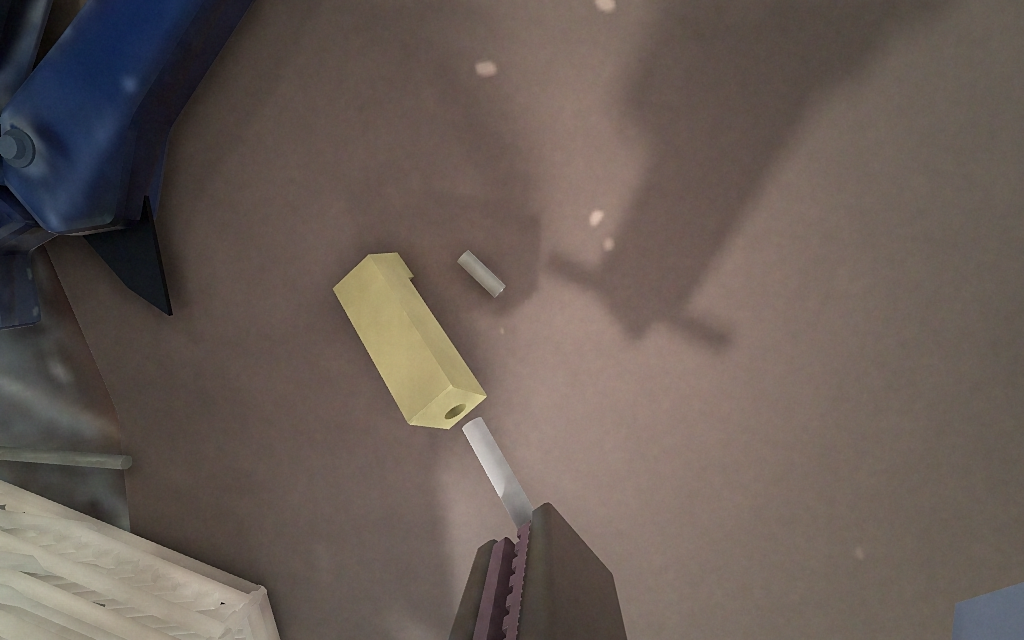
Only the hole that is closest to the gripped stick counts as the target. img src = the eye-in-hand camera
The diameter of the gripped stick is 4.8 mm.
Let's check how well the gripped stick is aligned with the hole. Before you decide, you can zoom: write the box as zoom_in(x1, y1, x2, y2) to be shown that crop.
zoom_in(390, 350, 590, 550)
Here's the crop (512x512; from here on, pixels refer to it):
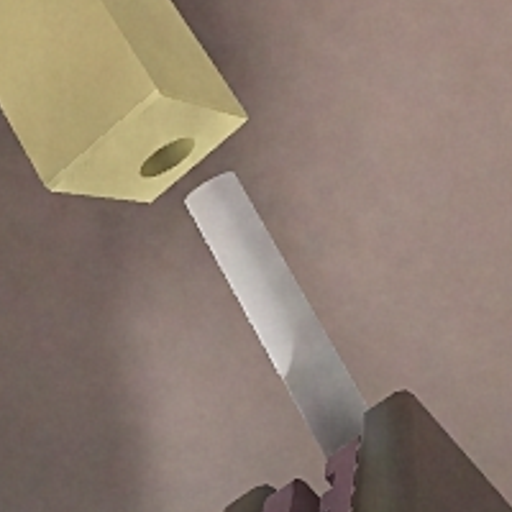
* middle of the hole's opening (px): (167, 157)
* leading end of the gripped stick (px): (209, 187)
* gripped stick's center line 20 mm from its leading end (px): (331, 404)
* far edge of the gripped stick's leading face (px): (213, 192)
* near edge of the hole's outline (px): (161, 147)
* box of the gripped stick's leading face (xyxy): [184, 171, 234, 203]
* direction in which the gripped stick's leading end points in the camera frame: [-0.51, -0.78, 0.36]
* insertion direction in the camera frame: [-0.55, -0.71, 0.44]
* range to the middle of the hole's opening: 11.5 cm
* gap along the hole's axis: 6 mm
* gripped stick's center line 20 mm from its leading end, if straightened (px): (340, 394)
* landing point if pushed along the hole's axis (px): (173, 130)
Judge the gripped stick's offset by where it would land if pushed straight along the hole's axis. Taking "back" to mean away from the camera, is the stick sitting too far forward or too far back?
too far forward
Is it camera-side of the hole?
Yes.
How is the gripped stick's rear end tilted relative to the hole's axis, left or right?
left
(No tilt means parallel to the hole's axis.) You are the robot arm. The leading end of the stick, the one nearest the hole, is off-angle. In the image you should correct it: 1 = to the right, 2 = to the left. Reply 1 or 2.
2
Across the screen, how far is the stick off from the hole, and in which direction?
2 mm to the right
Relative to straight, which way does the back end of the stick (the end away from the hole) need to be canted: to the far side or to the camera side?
Camera side
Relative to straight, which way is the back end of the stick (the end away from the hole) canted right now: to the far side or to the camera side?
Far side
